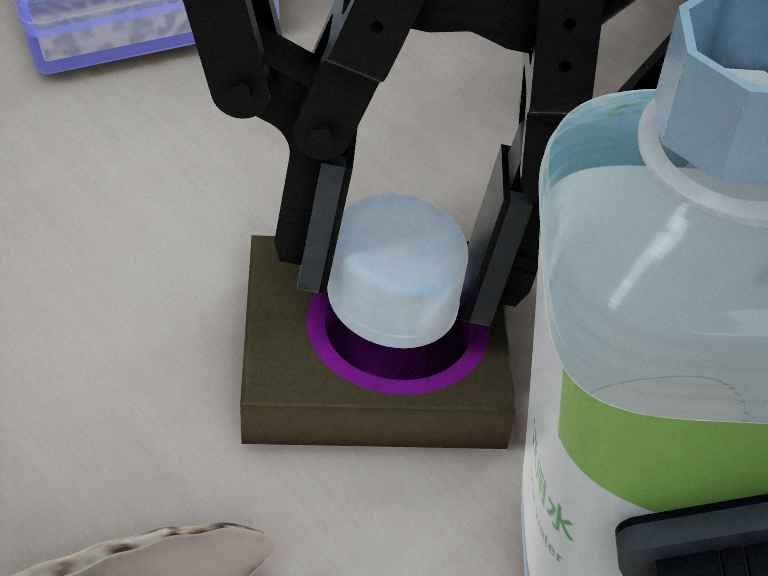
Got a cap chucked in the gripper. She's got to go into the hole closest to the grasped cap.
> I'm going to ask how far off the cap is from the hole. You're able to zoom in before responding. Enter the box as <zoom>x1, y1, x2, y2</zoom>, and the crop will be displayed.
<zoom>220, 220, 490, 490</zoom>
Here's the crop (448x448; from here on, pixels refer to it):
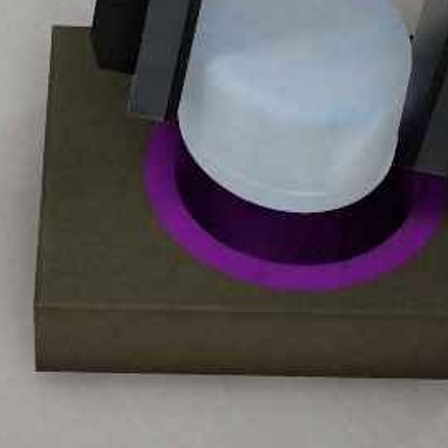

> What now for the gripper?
Swing the cap's rear end 8 degrees left, pivoting on its bottom. Move the cap 0.2 cm right and 0.4 cm toward the camera. Then guide it straight in.
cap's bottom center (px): [286, 126]
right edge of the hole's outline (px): [418, 182]
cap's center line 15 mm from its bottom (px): [308, 57]
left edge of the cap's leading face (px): [177, 104]
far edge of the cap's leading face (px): [295, 45]
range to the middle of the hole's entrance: 32.0 cm
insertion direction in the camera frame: [-0.06, 0.66, 0.75]
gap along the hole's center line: 0.5 cm
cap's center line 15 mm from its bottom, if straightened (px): [293, 55]
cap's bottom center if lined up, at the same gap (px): [299, 146]
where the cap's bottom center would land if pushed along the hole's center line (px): [284, 149]
